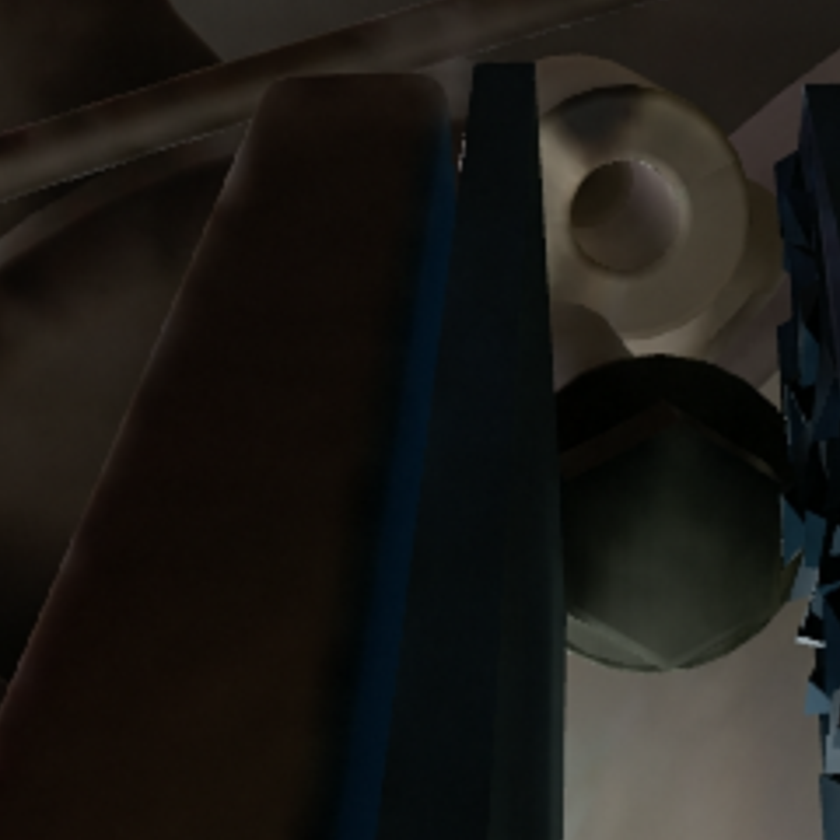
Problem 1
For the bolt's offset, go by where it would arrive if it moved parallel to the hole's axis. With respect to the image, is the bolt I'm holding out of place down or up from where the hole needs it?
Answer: down
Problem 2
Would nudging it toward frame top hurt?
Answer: No
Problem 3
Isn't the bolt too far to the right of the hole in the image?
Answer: No
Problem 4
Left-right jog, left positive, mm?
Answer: -7 mm
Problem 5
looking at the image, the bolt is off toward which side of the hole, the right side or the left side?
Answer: the left side
